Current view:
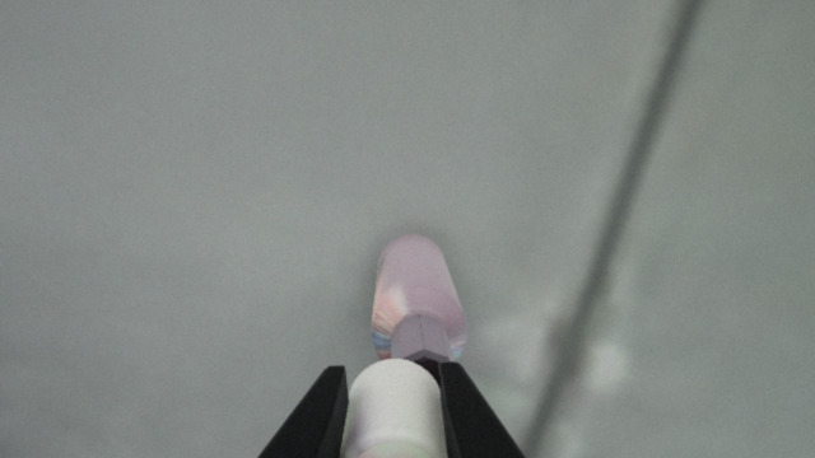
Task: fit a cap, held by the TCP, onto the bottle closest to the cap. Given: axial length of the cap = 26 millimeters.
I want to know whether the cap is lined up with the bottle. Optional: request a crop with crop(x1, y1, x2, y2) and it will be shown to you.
crop(280, 258, 480, 458)
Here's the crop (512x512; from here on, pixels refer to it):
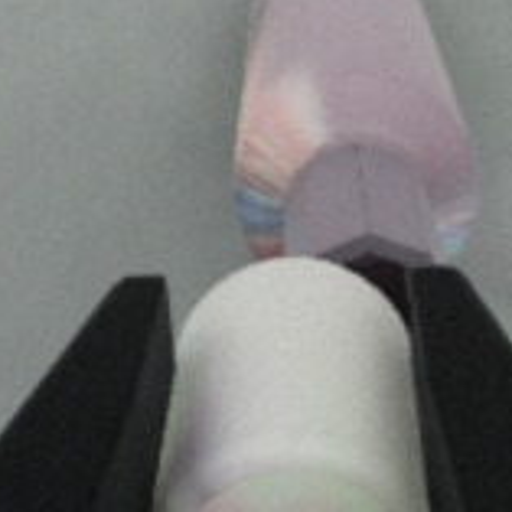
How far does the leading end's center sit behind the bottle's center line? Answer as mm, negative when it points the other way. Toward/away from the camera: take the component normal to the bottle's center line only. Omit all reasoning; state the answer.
1.2
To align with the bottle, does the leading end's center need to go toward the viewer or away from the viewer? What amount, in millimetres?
1.2 mm toward
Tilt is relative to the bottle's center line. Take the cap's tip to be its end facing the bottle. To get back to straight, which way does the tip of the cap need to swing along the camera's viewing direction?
Away from the camera
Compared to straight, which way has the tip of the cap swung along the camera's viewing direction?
Toward the camera
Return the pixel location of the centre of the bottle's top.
(371, 316)
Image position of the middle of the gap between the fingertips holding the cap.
(292, 341)
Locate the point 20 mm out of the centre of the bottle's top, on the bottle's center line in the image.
(386, 444)
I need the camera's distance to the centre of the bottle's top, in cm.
12.7 cm
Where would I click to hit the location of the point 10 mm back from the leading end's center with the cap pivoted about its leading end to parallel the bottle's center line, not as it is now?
(294, 424)
